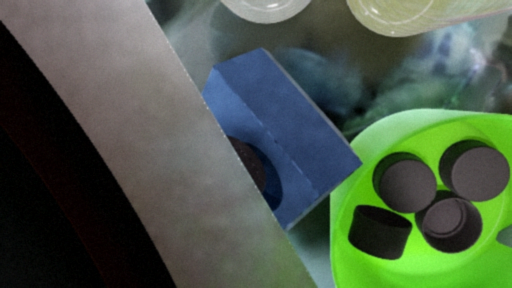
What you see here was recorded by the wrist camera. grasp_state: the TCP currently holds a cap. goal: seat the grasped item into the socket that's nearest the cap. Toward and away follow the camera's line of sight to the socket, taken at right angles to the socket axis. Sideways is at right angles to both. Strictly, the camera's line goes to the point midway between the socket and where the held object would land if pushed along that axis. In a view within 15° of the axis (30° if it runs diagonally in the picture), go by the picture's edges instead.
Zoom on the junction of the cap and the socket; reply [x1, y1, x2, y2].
[170, 80, 330, 240]
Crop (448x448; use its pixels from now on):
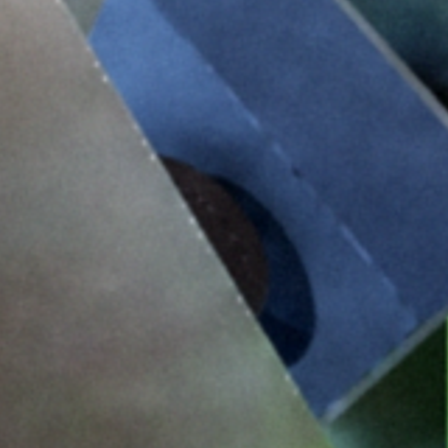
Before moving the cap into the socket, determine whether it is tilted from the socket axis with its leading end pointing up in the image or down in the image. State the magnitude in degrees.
up, 11°
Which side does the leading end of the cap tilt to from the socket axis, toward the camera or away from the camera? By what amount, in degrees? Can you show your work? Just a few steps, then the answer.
If it were straight, the cap would be seen about 58° from end-on
It's seen about 49° from end-on
Its tail end leans 58 - 49 = 9° toward the camera, so its leading end points away from the camera
Final answer: away, 9°
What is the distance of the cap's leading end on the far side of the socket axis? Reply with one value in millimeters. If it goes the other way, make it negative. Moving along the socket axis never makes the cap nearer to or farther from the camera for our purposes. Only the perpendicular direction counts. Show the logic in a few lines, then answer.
Leading end at (175, 246), socket at (233, 273)
Gap along the axis ≈ 6.3 mm
Pushed straight in, it lands at (205, 229)
Its miss has a component of 2.1 px away from the camera
Scale that way ≈ 3.56 px/mm
Offset = 2.1 / 3.56 = 0.6 mm
Final answer: +0.6
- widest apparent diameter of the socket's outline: 219 px
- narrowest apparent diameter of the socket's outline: 122 px
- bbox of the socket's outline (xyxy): [160, 172, 315, 369]
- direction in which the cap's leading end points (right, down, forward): [0.50, -0.50, 0.71]
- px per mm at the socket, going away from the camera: 3.6
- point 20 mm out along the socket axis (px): (138, 332)
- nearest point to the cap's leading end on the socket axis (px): (205, 290)
